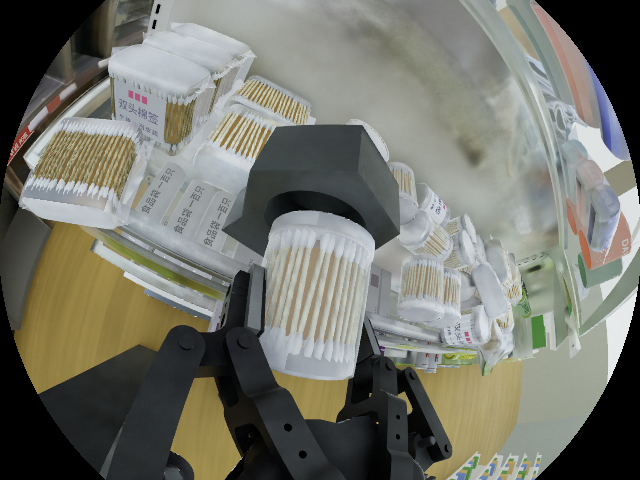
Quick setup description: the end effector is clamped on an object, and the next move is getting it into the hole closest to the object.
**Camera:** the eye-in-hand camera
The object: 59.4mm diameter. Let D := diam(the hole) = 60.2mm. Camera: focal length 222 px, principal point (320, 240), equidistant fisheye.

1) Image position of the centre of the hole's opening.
(313, 227)

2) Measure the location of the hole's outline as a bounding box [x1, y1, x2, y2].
[263, 190, 366, 252]

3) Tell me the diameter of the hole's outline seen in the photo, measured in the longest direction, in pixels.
105 px

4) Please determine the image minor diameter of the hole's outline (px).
58 px

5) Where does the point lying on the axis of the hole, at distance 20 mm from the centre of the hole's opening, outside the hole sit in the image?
(306, 258)

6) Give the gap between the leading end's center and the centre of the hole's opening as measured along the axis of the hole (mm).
5.1 mm

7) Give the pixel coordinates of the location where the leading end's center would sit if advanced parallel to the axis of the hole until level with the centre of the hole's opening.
(324, 231)

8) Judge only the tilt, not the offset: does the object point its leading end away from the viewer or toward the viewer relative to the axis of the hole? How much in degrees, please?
Toward, 4.5°

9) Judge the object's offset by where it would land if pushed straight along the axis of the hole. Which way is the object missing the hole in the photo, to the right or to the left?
It's missing it to the right.

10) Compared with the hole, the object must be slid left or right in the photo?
Left

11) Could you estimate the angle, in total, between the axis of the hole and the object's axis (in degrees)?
4.5°
